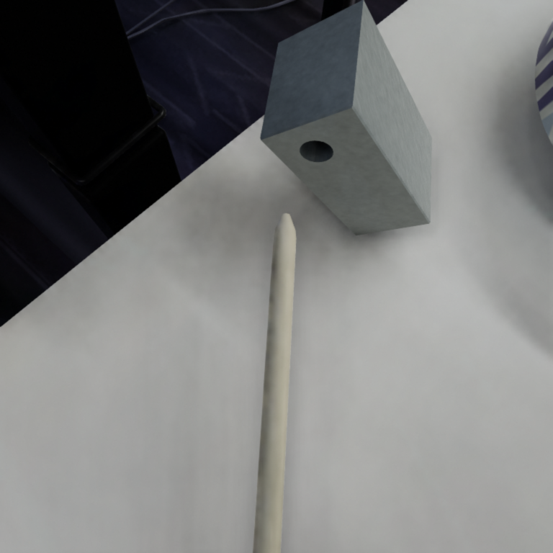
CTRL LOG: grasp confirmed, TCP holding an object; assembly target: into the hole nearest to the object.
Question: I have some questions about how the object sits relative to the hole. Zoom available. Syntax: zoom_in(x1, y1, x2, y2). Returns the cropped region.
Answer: zoom_in(190, 130, 450, 390)
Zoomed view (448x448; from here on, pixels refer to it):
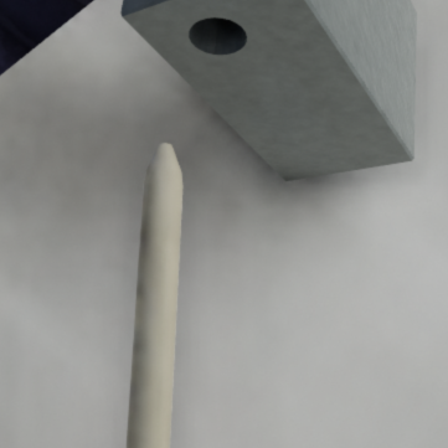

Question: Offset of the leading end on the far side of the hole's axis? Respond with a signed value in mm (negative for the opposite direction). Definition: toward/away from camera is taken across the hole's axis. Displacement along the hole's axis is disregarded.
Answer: 4.5

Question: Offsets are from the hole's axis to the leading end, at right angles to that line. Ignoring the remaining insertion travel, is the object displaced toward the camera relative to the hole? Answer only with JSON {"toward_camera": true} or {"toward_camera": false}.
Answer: {"toward_camera": false}

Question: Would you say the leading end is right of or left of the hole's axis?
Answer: left

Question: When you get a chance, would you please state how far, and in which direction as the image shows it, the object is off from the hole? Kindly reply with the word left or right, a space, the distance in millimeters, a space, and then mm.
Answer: left 5.2 mm

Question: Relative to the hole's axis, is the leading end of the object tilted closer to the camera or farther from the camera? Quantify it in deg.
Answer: closer, 6 deg

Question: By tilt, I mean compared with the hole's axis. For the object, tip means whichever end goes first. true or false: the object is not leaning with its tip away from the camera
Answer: true

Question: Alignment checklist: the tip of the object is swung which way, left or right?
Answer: left
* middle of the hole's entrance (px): (217, 37)
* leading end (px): (165, 145)
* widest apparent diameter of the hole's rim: 58 px
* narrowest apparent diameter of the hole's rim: 37 px
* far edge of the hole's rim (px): (214, 54)
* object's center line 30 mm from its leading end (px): (153, 354)
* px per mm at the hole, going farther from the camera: 4.3
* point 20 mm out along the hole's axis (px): (201, 158)
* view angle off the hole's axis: 53 deg
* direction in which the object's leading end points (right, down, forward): [0.06, -0.97, 0.24]
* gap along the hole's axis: 16.4 mm
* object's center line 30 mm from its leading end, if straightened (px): (134, 348)
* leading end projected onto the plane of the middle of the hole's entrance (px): (180, 51)
